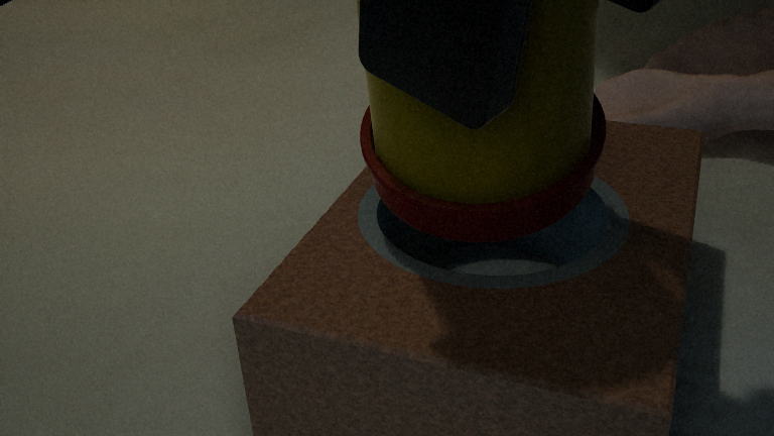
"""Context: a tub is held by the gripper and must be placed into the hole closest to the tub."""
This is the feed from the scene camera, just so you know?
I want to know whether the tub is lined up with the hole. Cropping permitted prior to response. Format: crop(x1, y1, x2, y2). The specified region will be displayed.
crop(290, 0, 710, 420)
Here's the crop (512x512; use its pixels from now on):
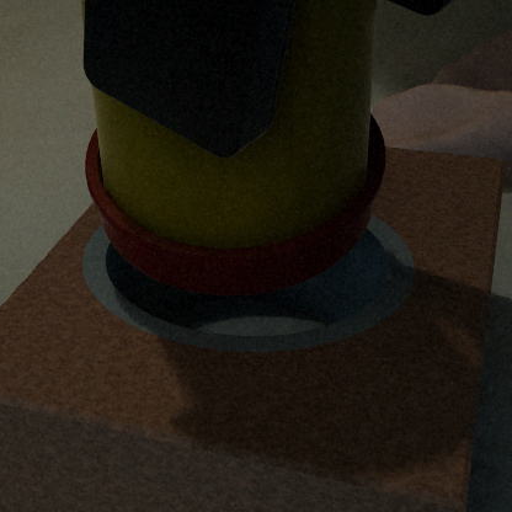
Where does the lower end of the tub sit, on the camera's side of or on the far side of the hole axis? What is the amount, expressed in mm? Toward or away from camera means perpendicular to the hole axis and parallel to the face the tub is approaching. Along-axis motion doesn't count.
Far side, 0.3 mm
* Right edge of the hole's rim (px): [388, 259]
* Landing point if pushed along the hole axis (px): [232, 254]
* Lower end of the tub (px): [233, 196]
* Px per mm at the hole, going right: 6.3
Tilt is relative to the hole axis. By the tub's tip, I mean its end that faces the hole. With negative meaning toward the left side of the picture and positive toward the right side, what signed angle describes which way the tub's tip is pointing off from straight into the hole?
+2°
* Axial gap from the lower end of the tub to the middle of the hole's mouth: 10.4 mm
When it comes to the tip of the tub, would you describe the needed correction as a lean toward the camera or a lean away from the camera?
Toward
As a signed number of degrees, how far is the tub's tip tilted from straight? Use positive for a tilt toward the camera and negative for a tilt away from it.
-17°
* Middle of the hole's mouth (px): [245, 255]
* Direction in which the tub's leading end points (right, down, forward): [0.11, 0.67, 0.73]
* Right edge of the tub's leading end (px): [373, 194]
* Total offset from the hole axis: 2.0 mm
